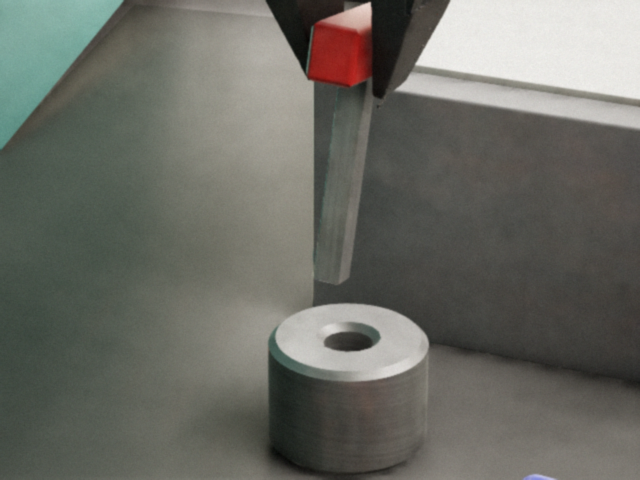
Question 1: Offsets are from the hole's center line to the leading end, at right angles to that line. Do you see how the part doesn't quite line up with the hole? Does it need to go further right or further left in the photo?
It needs to go further right.
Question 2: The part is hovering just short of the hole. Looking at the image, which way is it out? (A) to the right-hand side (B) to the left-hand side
B
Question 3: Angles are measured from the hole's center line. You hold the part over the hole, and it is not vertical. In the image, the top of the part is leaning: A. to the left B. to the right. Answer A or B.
B
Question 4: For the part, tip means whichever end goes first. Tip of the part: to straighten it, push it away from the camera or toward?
Away
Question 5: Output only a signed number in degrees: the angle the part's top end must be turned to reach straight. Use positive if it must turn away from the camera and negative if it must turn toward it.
-9.1
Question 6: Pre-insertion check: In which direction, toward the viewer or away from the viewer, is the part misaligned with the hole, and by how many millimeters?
Away from the viewer, 3.4 mm
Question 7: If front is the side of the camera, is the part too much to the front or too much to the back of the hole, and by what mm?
Too much to the back, 3.4 mm.
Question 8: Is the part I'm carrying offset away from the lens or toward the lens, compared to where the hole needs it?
It's offset away from the lens.
